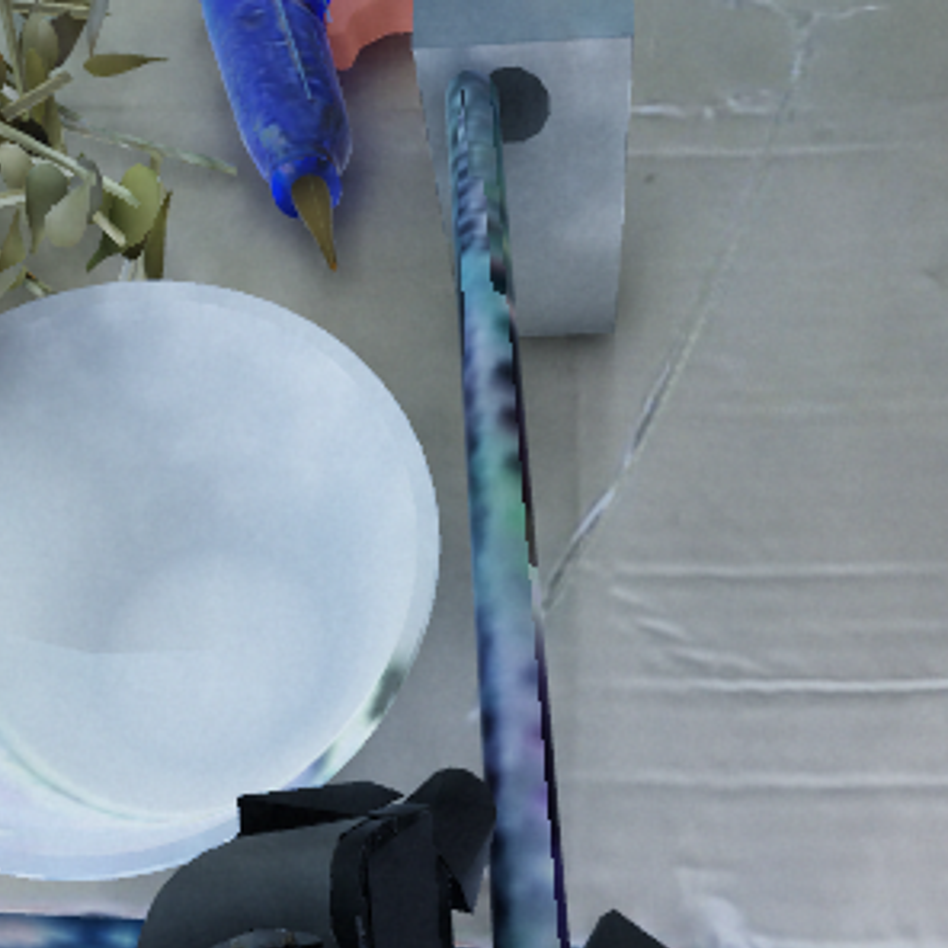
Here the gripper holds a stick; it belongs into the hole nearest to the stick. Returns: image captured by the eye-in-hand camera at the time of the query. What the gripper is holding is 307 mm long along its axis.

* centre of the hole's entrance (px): x=511, y=106
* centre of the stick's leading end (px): x=471, y=98
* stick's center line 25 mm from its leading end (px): x=478, y=198
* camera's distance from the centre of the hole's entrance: 21.1 cm
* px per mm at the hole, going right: 5.1
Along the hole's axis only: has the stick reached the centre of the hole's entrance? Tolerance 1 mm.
yes
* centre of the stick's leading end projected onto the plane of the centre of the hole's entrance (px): x=472, y=95
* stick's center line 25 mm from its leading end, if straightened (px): x=470, y=204
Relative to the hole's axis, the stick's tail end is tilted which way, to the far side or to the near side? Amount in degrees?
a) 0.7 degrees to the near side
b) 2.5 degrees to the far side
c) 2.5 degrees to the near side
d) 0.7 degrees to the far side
c
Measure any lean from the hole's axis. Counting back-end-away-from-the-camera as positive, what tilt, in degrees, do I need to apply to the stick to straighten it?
2.5 degrees
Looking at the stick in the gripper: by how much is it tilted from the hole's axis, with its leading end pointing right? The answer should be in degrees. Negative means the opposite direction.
-3.6
